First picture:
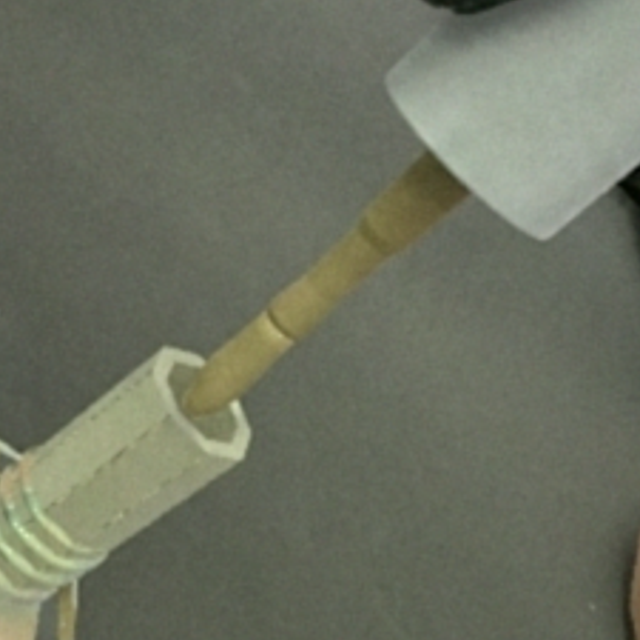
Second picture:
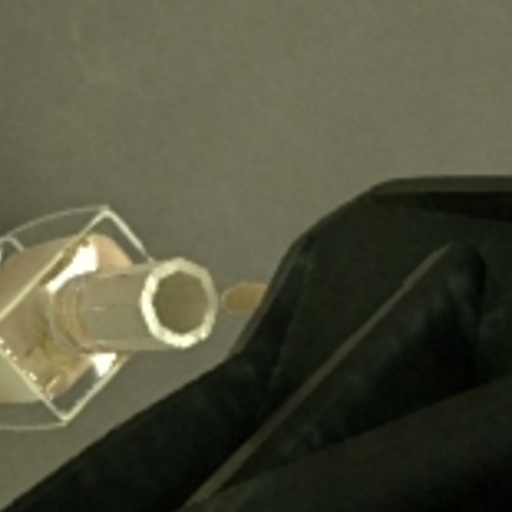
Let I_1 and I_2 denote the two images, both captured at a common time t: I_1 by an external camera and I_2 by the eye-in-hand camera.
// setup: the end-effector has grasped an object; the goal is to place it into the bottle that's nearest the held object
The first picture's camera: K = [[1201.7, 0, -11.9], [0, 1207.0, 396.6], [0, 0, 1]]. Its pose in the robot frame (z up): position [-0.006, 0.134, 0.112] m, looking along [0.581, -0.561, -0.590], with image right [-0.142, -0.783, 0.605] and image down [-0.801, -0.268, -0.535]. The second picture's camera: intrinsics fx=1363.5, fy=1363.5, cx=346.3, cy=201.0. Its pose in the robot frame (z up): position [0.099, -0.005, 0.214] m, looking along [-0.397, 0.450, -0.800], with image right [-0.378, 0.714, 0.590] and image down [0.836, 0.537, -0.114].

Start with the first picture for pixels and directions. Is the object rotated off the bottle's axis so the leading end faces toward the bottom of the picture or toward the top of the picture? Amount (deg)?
5° down
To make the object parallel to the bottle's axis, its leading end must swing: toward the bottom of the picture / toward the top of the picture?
Up
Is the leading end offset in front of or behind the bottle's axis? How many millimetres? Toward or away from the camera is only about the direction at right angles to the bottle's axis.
5.9 mm in front
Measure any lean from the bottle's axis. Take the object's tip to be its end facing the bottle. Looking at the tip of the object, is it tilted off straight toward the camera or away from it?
Toward
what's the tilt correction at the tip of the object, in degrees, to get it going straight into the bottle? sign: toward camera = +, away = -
-4°
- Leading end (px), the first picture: [190, 408]
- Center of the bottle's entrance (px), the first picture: [203, 402]
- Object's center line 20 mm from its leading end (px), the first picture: [384, 230]
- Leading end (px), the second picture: [229, 297]
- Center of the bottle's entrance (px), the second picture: [180, 302]
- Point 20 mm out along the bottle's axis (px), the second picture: [267, 293]
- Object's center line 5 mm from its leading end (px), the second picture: [248, 298]
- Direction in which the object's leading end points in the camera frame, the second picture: [-0.55, 0.02, 0.84]
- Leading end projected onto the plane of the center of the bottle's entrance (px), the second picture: [220, 297]
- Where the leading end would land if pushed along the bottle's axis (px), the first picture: [172, 421]
